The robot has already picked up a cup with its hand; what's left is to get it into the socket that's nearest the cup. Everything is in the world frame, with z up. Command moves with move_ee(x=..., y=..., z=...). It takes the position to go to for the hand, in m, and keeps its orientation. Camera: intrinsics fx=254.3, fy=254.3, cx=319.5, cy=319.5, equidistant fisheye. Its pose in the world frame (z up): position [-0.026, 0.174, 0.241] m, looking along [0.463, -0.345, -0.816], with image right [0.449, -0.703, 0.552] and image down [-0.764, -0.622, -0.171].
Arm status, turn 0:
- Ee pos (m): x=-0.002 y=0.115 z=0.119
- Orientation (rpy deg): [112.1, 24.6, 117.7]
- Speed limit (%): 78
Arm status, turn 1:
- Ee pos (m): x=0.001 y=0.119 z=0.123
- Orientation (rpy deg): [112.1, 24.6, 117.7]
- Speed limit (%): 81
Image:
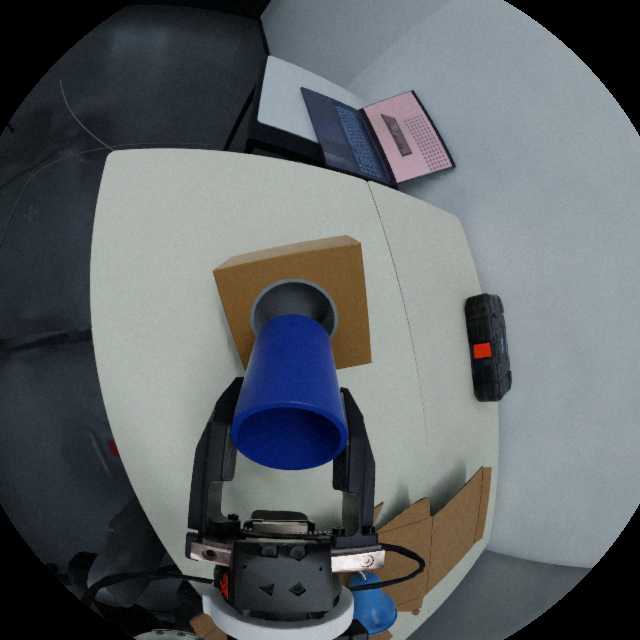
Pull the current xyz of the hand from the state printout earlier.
x=0.001 y=0.119 z=0.123
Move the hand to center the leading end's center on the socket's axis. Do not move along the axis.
move_ee(x=0.009, y=0.129, z=0.131)
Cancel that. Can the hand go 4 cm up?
move_ee(x=0.001, y=0.119, z=0.163)
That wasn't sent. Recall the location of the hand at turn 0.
x=-0.002 y=0.115 z=0.119
